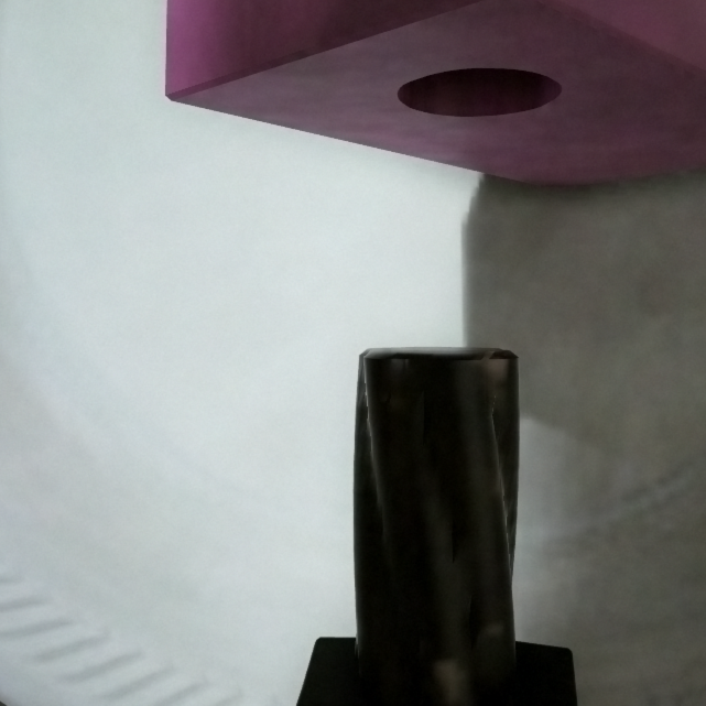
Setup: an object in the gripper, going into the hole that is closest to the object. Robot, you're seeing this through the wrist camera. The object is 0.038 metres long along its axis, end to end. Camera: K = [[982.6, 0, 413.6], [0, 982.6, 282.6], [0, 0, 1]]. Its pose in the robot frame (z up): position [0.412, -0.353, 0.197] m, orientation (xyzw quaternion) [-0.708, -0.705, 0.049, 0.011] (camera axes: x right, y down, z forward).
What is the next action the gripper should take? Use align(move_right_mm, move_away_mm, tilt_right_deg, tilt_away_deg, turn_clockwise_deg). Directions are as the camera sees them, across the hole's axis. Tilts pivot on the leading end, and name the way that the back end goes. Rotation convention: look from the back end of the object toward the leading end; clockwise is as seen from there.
align(4.1, 6.4, 0, -3, 0)
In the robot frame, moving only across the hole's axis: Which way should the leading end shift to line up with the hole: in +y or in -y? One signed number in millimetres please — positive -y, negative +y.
-4.1
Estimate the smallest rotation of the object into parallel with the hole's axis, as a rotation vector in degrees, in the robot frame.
[0, -3, 0]
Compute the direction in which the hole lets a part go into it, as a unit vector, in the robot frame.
[-1.00, 0.00, 0.00]
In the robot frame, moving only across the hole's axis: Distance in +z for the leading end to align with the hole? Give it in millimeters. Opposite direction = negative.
-6.4
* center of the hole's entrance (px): [478, 94]
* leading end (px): [437, 349]
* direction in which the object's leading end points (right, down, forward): [0.00, -1.00, 0.03]
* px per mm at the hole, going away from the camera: 2.7
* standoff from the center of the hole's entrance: 25.8 mm
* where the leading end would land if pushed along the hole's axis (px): [436, 76]
